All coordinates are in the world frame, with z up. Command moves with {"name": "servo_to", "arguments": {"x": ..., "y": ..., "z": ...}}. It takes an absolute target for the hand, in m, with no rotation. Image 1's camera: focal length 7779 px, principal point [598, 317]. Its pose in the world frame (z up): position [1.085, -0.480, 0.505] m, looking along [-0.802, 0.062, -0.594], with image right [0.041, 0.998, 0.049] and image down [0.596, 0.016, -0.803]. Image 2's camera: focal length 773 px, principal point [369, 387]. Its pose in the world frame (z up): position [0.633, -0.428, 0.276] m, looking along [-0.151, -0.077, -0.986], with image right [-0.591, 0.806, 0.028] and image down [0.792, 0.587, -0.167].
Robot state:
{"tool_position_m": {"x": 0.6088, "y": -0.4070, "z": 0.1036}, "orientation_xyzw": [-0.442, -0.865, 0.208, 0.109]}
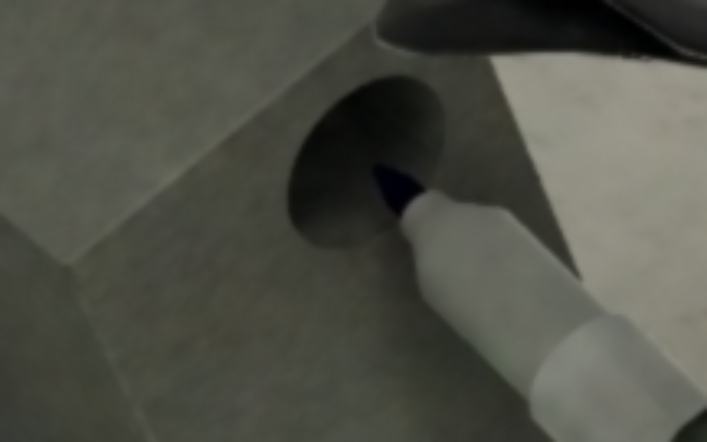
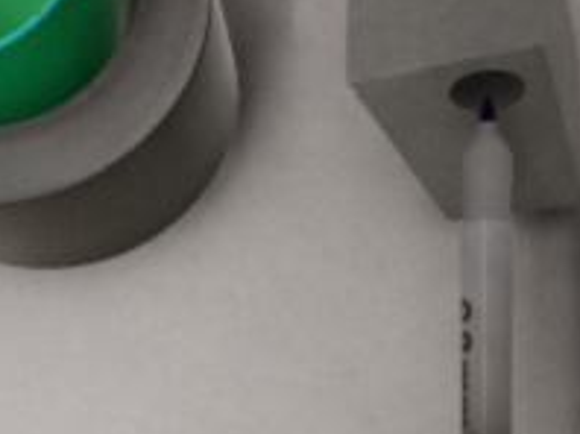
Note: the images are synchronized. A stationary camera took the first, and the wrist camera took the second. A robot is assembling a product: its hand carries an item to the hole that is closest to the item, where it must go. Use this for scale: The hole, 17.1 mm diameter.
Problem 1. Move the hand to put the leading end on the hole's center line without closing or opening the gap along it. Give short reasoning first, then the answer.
Now at {"x": 0.6088, "y": -0.4070, "z": 0.1036}
Move by {"x": 0.0000, "y": 0.0000, "z": -0.0003}
x: 0.6088 + 0.0000 = 0.6088
y: -0.4070 + 0.0000 = -0.4070
z: 0.1036 - 0.0003 = 0.1033
=> {"name": "servo_to", "arguments": {"x": 0.6088, "y": -0.4070, "z": 0.1033}}
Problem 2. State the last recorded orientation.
[-0.442, -0.865, 0.208, 0.109]
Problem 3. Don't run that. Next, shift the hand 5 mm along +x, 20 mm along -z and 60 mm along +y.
{"name": "servo_to", "arguments": {"x": 0.6138, "y": -0.3470, "z": 0.0836}}
